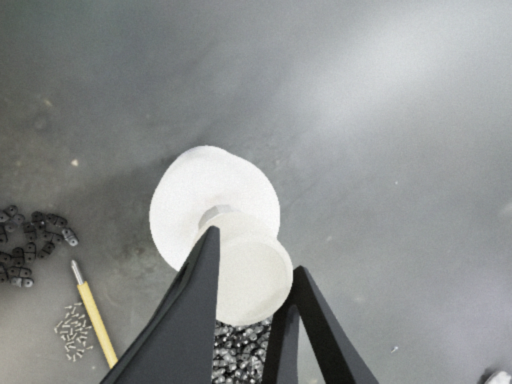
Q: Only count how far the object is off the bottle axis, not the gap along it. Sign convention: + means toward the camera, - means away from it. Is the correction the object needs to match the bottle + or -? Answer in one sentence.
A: The correction is -.
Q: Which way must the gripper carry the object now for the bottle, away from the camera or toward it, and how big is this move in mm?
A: Away from the camera, 7.7 mm.
